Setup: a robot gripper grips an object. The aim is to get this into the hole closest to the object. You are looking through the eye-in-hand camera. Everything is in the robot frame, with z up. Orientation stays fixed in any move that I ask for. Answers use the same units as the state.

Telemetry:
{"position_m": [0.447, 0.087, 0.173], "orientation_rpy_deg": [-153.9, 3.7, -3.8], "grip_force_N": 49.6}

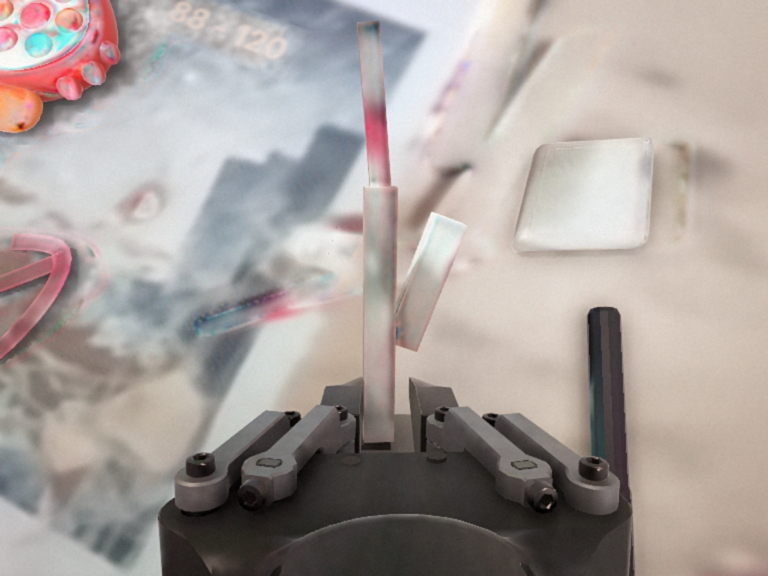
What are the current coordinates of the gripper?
[0.447, 0.087, 0.173]
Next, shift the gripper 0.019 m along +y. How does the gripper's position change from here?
[0.000, 0.019, 0.000]
